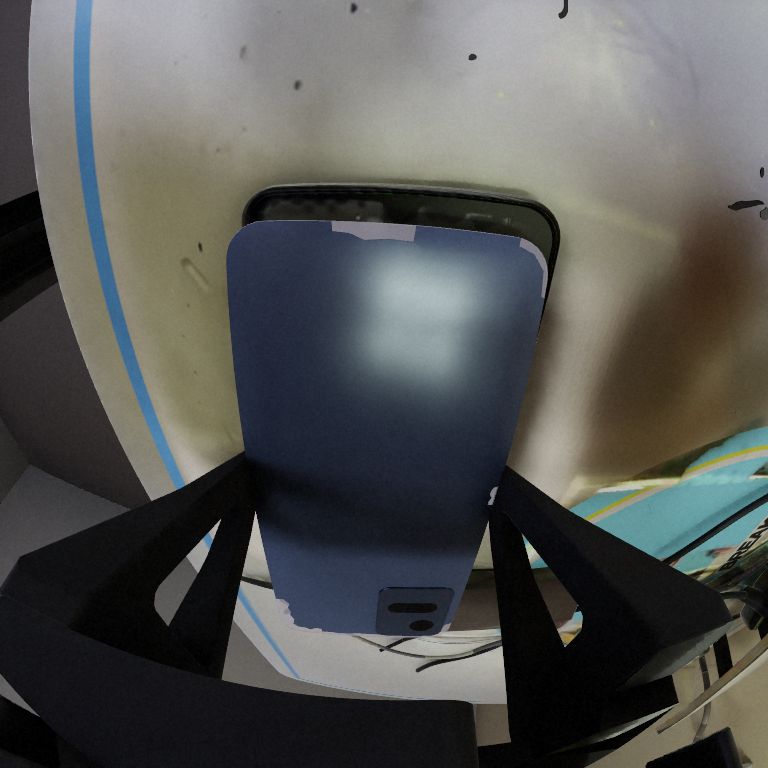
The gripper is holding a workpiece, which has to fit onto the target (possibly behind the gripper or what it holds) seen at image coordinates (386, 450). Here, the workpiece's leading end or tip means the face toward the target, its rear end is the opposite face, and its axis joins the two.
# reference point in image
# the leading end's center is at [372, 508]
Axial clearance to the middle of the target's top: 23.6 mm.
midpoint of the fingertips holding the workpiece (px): [374, 475]
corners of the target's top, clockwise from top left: [234, 188], [568, 204], [462, 572], [305, 551]
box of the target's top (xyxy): [234, 188, 568, 572]
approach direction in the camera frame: [0.15, -0.59, 0.79]
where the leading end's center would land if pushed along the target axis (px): [384, 451]
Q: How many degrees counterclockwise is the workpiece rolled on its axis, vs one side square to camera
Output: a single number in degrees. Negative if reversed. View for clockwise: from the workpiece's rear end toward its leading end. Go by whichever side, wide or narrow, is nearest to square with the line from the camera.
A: -1
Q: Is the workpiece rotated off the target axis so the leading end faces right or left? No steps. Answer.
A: left
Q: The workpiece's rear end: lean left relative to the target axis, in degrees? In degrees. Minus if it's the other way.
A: -7
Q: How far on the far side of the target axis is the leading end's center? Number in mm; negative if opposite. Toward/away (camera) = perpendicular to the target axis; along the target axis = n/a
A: +0.5
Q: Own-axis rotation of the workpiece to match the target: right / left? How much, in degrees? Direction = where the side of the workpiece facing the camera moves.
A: 2° left
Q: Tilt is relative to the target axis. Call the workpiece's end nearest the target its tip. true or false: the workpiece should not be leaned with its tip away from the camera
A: true
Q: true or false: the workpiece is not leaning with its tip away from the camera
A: false
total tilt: 13°
